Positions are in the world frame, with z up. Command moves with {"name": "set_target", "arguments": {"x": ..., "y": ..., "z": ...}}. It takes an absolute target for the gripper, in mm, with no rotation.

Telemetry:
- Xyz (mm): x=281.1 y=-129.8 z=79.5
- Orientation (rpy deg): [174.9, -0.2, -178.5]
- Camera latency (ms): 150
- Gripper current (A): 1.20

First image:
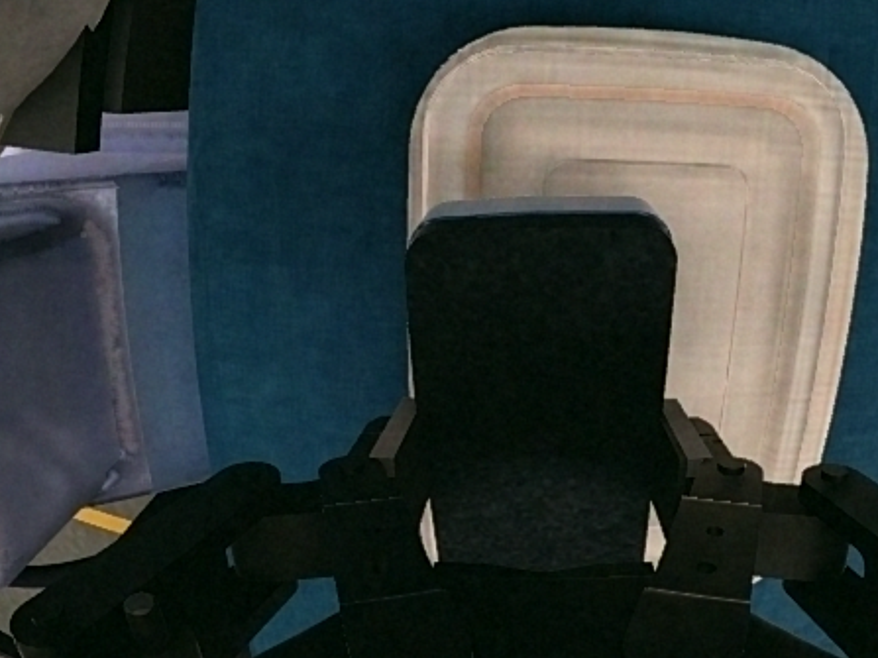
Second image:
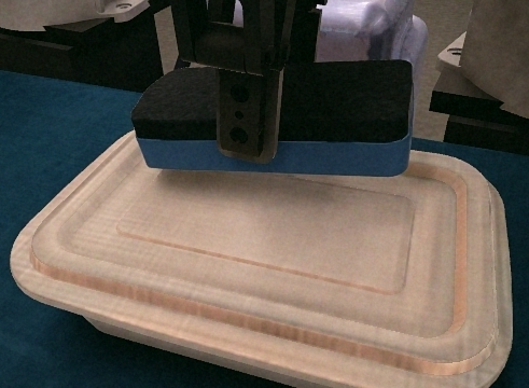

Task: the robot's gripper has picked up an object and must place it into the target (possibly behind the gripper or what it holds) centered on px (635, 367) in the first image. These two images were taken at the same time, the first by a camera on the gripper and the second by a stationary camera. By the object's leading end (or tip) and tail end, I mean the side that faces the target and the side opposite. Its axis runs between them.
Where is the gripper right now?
x=281.1 y=-129.8 z=79.5

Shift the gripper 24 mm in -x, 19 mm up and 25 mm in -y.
{"name": "set_target", "arguments": {"x": 257.1, "y": -154.8, "z": 98.5}}
